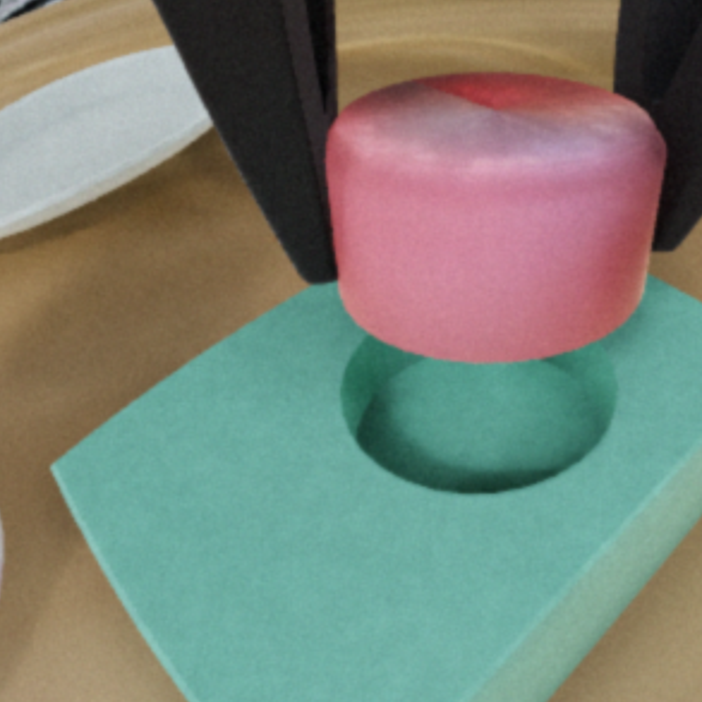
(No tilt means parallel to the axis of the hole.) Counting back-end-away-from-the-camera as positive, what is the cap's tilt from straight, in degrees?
4 degrees

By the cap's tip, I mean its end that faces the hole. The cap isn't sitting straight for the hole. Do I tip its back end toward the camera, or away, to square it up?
Toward

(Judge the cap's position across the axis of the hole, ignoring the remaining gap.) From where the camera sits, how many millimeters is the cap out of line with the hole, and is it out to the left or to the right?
1.6 mm, to the right

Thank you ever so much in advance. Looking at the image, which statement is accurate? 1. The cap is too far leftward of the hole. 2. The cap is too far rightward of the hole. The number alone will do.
2

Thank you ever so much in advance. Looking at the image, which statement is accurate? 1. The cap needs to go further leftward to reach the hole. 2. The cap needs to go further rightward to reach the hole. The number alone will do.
1
